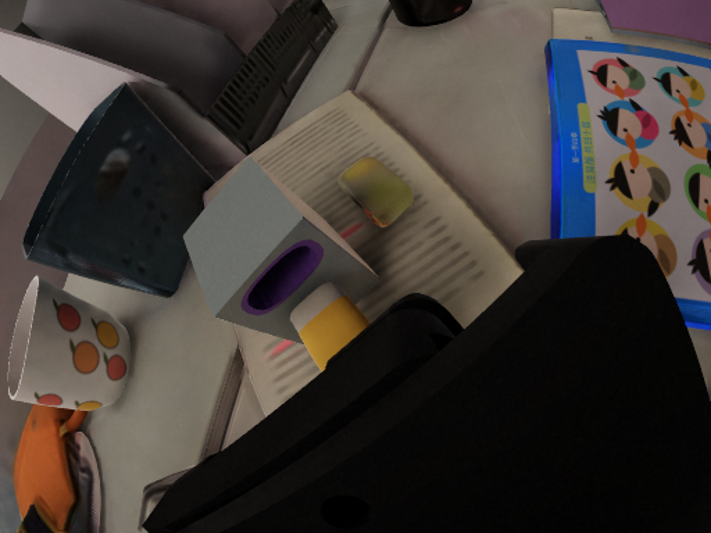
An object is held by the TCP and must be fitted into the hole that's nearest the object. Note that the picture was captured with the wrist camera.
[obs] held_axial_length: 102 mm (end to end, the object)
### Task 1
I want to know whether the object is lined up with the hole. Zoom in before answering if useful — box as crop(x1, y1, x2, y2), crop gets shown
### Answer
crop(230, 180, 440, 390)
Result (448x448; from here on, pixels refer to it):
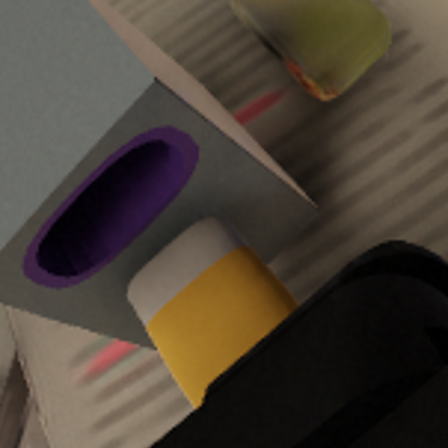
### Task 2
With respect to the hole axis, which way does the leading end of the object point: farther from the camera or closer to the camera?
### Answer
closer
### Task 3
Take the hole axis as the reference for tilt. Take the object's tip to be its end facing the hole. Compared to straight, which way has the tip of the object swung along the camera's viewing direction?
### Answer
Toward the camera
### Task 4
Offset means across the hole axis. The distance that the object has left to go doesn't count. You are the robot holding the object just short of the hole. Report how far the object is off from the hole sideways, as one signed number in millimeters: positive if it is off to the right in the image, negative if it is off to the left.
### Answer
+5.3 mm
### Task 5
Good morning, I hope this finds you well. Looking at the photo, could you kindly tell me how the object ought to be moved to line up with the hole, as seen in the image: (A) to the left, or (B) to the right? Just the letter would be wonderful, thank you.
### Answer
A
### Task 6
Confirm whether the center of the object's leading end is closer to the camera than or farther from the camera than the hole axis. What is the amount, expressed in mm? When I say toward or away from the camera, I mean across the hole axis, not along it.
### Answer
19.6 mm farther
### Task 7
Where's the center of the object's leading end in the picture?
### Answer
[173, 253]
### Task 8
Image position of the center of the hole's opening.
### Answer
[110, 211]
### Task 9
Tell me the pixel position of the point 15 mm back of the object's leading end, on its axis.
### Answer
[215, 312]
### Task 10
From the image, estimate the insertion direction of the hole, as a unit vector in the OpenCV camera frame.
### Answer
[-0.55, -0.61, 0.57]
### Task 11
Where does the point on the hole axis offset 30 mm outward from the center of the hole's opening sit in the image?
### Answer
[194, 335]
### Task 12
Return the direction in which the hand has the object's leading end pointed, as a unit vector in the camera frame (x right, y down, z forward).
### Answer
[-0.57, -0.71, 0.40]
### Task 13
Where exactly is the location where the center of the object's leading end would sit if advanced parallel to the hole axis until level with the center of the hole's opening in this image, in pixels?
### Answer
[170, 248]
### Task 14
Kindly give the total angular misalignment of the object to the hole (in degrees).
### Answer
11
